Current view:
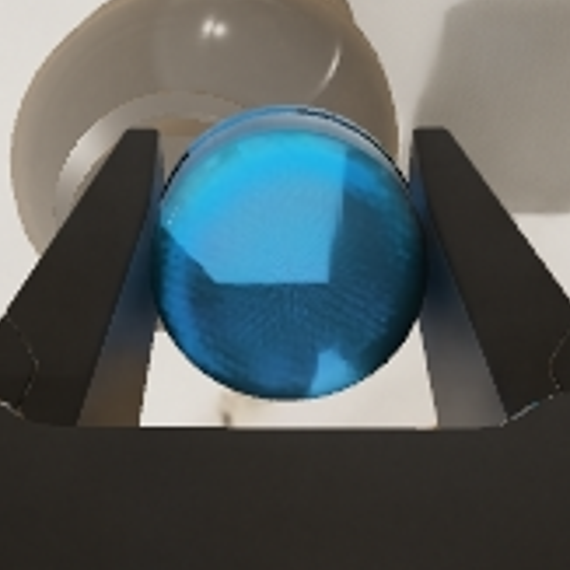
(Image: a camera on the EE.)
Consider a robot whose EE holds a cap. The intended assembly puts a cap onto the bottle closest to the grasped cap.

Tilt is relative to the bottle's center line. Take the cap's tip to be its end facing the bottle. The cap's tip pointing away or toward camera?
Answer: away

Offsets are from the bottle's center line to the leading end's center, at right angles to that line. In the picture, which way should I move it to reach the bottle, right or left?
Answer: left

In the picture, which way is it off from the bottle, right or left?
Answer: right

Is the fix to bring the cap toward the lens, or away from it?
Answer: Away from the lens, 2.5 mm.

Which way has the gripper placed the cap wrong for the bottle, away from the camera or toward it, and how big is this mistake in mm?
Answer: Toward the camera, 2.5 mm.

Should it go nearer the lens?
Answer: No
